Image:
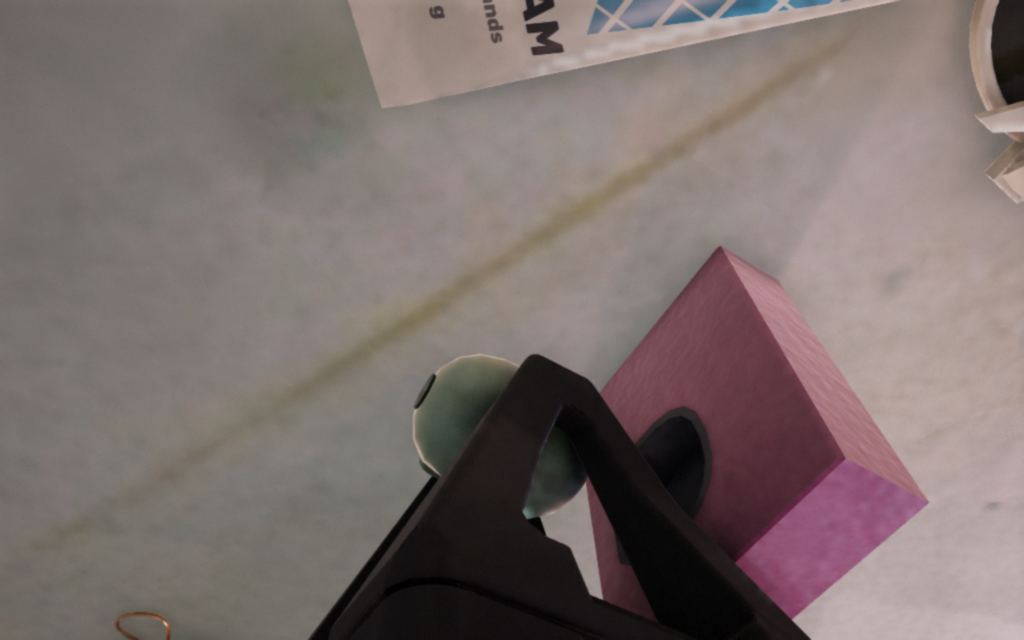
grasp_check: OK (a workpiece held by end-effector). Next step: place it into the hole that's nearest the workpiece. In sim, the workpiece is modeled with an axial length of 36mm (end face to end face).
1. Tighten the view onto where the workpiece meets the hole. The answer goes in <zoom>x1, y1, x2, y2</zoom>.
<zoom>330, 240, 730, 640</zoom>
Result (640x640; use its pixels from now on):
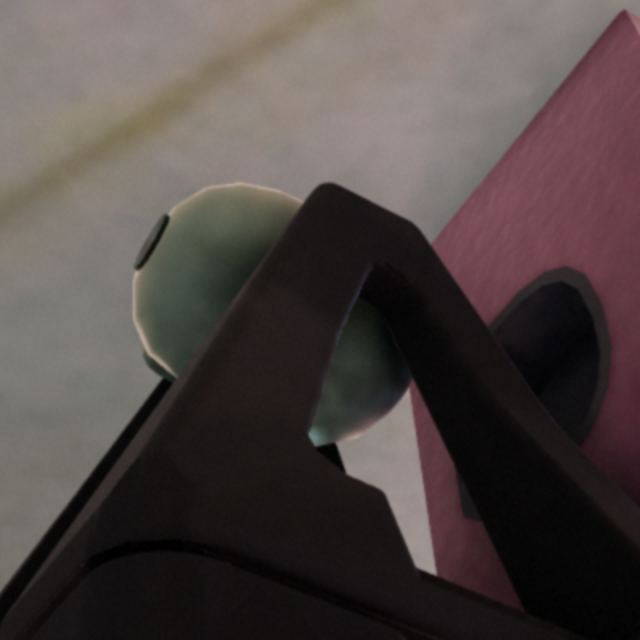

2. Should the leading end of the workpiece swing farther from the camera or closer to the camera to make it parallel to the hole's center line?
Farther

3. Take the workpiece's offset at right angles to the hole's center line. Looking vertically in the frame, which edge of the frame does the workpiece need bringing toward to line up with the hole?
The top edge

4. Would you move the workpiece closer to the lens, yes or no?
Yes

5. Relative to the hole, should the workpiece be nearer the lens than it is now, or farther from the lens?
Nearer
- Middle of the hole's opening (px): (522, 391)
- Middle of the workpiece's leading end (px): (400, 382)
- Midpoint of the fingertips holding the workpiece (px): (307, 276)
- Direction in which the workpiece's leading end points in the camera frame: [0.85, 0.51, 0.16]
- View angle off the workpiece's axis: 70 degrees
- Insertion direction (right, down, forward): [0.85, 0.44, 0.28]

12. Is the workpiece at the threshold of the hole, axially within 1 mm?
No
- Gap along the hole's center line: 13 mm
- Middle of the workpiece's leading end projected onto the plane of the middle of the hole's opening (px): (481, 420)
